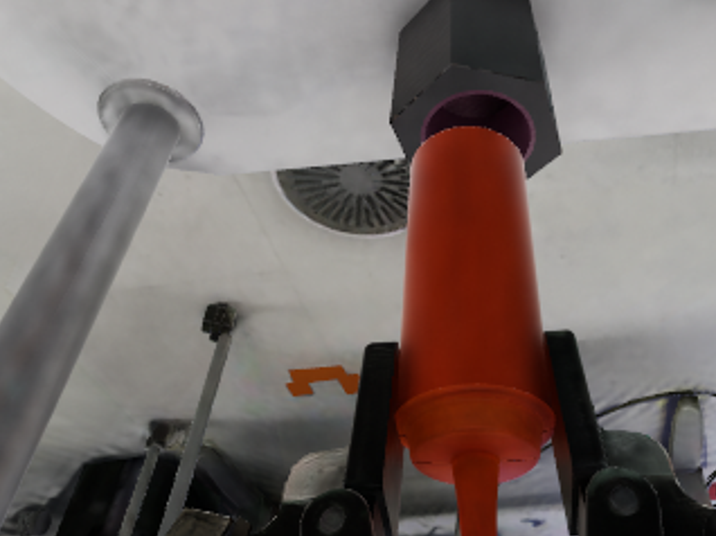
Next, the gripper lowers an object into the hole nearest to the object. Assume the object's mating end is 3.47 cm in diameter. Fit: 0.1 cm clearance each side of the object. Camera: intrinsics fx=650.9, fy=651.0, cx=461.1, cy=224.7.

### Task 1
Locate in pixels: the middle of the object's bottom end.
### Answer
(467, 170)
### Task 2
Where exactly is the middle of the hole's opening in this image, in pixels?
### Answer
(477, 139)
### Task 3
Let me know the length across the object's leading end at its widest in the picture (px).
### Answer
113 px
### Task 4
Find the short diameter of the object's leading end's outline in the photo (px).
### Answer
86 px
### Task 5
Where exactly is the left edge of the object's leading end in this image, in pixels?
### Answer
(410, 172)
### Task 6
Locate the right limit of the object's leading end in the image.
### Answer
(524, 168)
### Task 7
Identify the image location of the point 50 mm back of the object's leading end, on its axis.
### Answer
(471, 300)
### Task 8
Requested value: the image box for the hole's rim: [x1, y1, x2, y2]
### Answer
[425, 94, 530, 179]
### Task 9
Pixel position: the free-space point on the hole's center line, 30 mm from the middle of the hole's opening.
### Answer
(480, 197)
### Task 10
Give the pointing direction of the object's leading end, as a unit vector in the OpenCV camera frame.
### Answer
[-0.01, -0.71, 0.70]
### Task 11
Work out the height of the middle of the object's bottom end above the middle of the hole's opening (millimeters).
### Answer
28.3 mm
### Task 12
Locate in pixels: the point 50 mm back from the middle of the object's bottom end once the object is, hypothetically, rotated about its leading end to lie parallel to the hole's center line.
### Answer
(470, 299)
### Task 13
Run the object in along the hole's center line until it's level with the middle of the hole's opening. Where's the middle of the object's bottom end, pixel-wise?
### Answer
(466, 116)
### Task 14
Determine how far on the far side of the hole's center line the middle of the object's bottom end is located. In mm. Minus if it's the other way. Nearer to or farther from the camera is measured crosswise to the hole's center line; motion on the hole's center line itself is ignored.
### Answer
-9.9
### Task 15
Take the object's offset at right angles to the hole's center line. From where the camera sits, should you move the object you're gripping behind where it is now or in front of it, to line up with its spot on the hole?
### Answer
Behind
